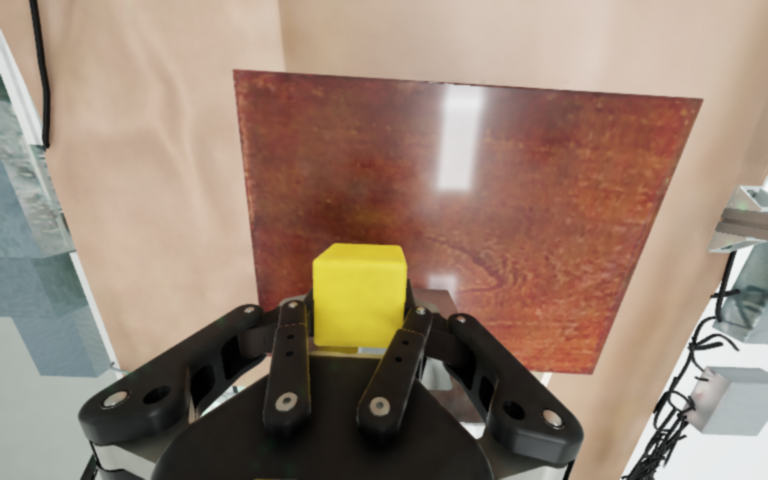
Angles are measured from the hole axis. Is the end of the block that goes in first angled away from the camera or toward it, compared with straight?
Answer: toward

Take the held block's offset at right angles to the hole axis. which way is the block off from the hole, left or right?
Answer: left

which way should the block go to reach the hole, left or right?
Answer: right

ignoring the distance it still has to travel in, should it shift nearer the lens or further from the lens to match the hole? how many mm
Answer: nearer the lens, 14.3 mm

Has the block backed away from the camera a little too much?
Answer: Yes
